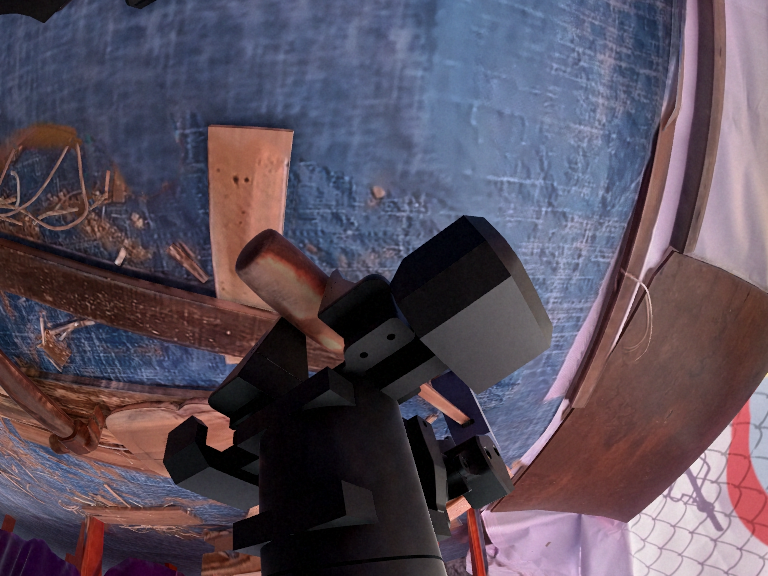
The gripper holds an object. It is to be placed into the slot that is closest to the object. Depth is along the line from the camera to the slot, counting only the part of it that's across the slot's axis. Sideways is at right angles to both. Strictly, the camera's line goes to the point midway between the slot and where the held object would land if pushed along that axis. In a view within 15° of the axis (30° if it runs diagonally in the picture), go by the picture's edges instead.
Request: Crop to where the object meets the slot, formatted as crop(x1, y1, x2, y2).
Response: crop(410, 350, 510, 450)
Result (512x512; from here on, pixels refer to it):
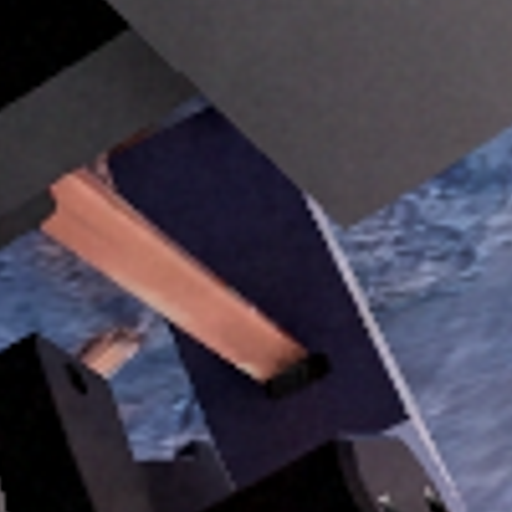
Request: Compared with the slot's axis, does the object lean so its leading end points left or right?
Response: Right
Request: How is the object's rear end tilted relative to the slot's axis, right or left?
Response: Left
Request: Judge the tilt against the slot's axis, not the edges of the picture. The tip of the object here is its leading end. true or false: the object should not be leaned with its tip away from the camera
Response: true
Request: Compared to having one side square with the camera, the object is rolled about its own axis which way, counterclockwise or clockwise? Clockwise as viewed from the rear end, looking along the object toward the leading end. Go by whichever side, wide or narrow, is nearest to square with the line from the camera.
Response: Clockwise
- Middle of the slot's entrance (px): (297, 376)
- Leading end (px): (285, 367)
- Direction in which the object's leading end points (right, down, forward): [0.57, 0.59, 0.58]
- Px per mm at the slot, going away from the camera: 4.5
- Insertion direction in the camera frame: [0.45, 0.70, 0.55]
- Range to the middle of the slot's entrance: 35.4 cm
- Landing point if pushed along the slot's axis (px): (288, 371)
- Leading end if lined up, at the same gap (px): (295, 371)
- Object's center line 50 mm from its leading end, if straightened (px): (198, 236)
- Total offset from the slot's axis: 2 mm
